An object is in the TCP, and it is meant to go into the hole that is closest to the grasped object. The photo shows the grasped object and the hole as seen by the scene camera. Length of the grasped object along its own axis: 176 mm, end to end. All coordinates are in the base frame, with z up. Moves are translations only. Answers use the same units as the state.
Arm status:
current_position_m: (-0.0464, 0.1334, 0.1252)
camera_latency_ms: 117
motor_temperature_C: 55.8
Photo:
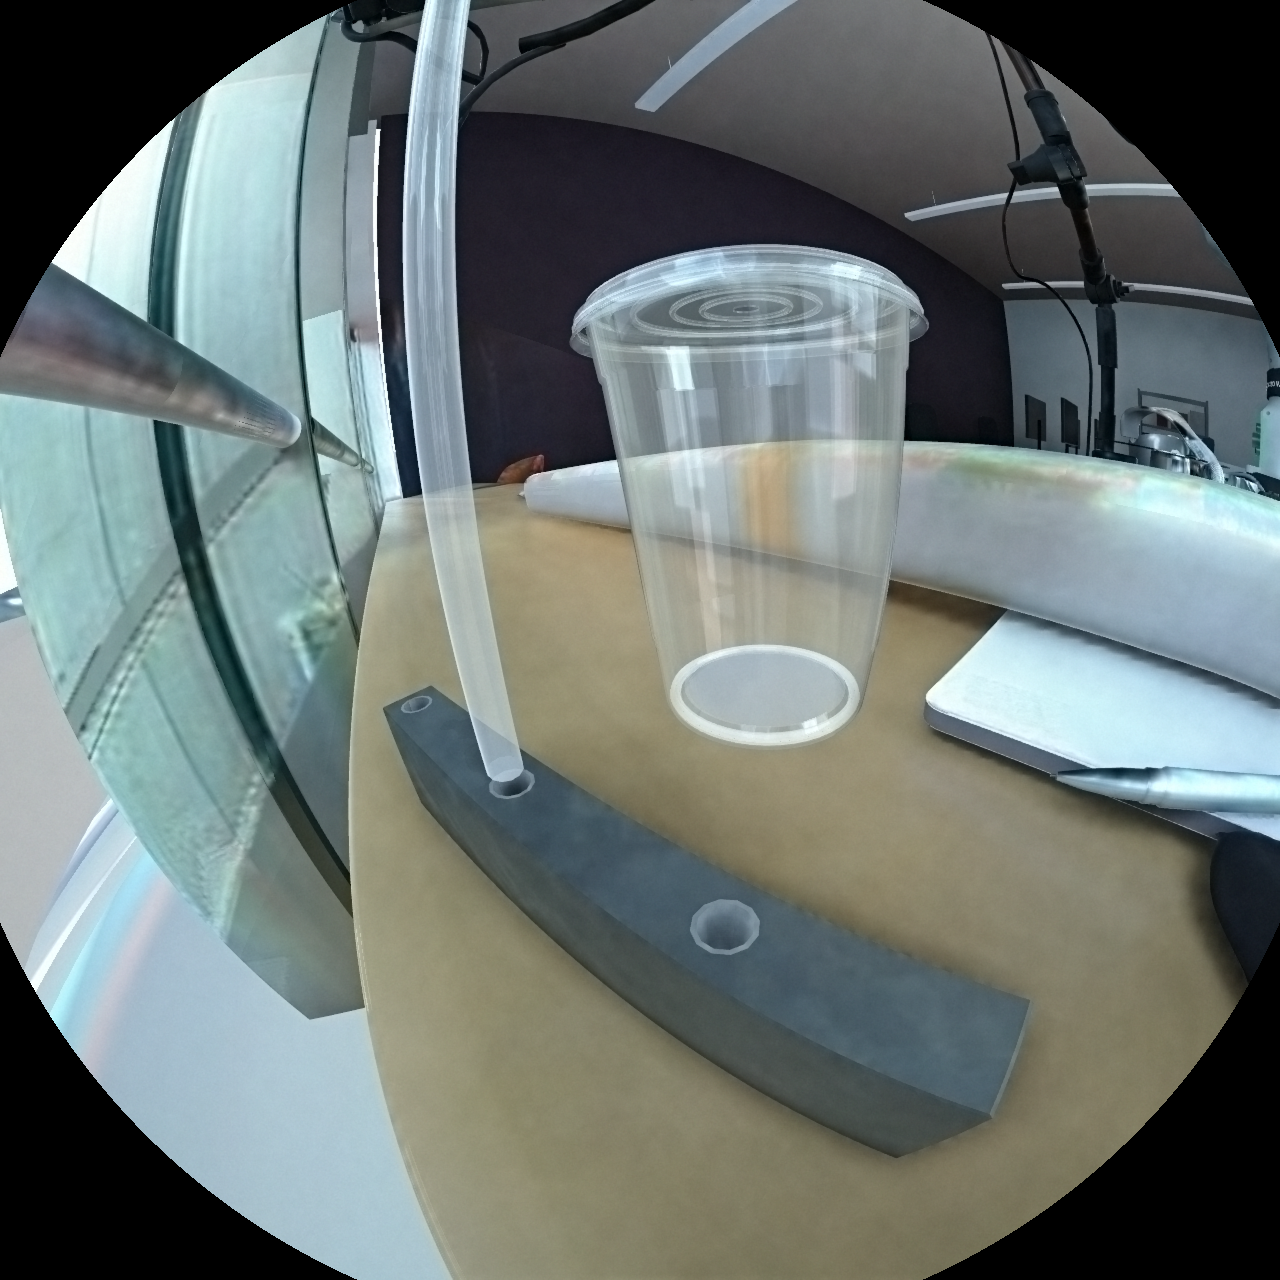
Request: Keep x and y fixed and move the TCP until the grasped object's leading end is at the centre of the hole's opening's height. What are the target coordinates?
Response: (-0.0464, 0.1334, 0.1194)
